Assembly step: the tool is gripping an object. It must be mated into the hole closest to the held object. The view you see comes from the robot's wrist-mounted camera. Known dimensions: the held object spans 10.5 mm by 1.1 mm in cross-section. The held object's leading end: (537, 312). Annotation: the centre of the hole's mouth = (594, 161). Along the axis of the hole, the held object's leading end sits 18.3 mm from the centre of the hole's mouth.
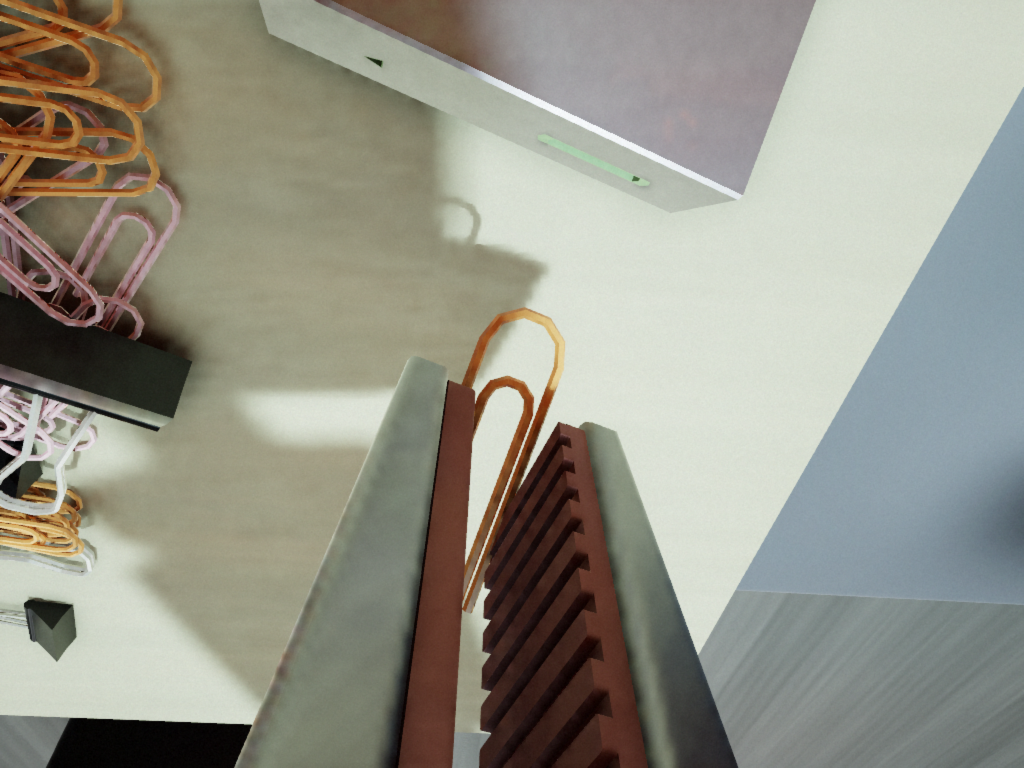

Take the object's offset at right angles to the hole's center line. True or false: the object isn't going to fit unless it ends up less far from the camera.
False

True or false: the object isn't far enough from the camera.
True

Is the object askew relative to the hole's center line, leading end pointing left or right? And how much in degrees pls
Right, 1.0°

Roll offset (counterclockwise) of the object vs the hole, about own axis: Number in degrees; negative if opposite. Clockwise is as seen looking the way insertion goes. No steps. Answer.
3.8

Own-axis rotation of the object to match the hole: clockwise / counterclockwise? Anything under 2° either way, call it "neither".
Clockwise

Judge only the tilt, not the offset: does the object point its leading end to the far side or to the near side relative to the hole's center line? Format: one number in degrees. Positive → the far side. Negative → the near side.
4.3

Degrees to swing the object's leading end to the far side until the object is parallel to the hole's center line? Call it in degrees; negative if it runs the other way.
-4.3

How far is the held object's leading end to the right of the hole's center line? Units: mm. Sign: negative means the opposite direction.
-0.3
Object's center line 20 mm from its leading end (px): (475, 478)
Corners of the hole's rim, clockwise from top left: (545, 142), (551, 138), (642, 179), (634, 182)
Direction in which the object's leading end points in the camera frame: [0.35, -0.94, 0.01]
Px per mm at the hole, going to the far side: 2.6
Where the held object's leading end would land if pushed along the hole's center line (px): (593, 156)
